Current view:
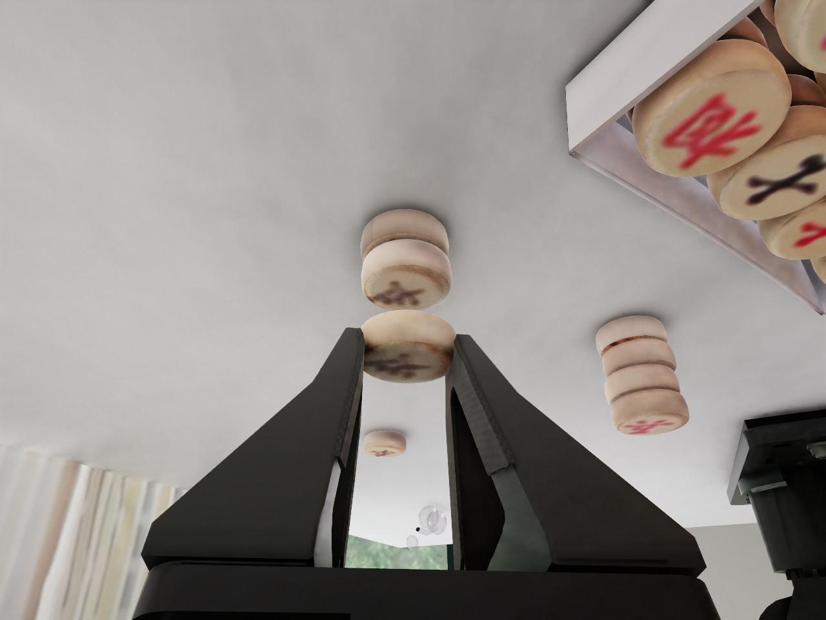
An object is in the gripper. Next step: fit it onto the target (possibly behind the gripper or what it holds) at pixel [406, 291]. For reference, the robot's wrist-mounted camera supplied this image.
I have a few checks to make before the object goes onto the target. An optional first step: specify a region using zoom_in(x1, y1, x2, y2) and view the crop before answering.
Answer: zoom_in(320, 240, 530, 450)
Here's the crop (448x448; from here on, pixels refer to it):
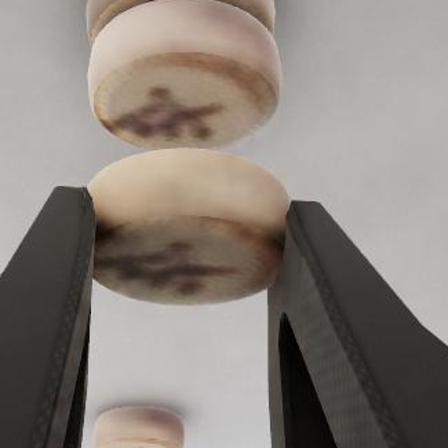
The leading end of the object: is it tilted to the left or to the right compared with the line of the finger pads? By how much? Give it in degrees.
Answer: 0 degrees
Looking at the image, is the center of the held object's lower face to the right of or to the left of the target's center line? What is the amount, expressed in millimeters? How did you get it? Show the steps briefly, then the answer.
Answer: Leading end at (186, 196), target at (185, 110)
Gap along the axis ≈ 15.5 mm
Pushed straight on, it lands at (186, 94)
Its miss has a component of 1.3 px to the right
Scale that way ≈ 7.41 px/mm
Offset = 1.3 / 7.41 = 0.2 mm
=> 0.2 mm right
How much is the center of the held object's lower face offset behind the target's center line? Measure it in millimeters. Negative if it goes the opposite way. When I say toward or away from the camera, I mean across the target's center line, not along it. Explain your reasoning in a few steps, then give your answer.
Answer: Leading end at (186, 196), target at (185, 110)
Gap along the axis ≈ 15.5 mm
Pushed straight on, it lands at (186, 94)
Its miss has a component of 15.7 px toward the viewer
Scale that way ≈ 4.13 px/mm
Offset = 15.7 / 4.13 = 3.8 mm
=> -3.8
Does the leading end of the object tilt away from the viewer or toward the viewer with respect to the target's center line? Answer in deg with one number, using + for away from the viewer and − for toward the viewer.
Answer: 0
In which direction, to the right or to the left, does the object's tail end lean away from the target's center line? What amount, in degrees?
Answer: 1 degree left
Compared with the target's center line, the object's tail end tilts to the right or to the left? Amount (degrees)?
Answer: 1 degree left
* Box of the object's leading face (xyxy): [83, 141, 290, 242]
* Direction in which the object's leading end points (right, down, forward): [0.01, -0.85, 0.52]
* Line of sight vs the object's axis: 61 degrees
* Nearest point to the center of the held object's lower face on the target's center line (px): (185, 210)
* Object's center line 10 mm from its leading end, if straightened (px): (187, 268)
